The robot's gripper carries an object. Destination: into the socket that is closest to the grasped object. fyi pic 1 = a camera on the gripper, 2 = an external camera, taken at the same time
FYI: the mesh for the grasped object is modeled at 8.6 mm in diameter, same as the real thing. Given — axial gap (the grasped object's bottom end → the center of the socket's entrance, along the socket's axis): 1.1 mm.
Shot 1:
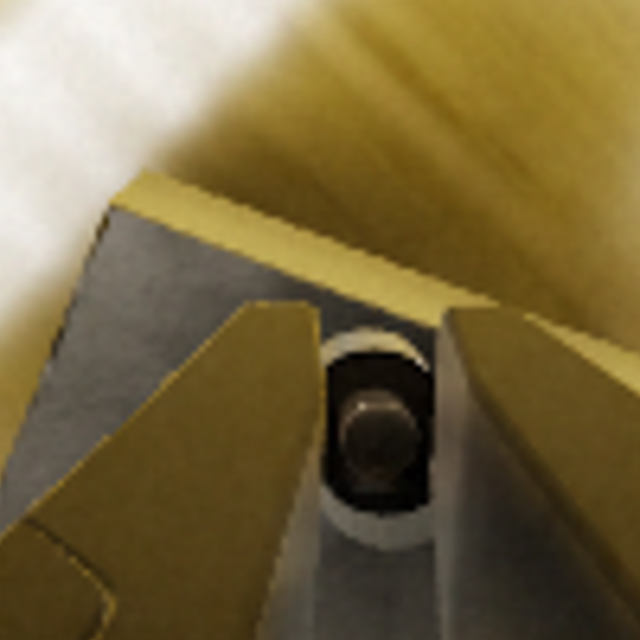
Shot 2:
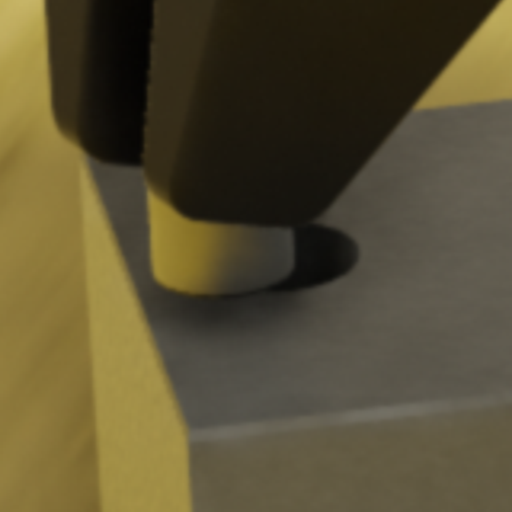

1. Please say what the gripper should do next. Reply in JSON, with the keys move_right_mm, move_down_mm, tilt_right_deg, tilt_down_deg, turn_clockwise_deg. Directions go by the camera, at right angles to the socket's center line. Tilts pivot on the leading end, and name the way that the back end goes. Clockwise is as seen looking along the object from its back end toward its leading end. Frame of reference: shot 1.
{"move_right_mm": 2.0, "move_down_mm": 4.9, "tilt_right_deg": -1, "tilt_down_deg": -1, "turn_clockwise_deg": 0}
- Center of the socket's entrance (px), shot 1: (395, 470)
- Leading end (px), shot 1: (364, 397)
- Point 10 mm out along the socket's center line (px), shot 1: (405, 508)
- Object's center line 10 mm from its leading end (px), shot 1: (376, 431)
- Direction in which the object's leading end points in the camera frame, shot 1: [0.04, 0.06, 1.00]
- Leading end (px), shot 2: (223, 272)
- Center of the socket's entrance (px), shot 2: (276, 256)
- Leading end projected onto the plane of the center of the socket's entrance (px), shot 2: (224, 288)
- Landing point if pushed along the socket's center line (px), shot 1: (364, 394)
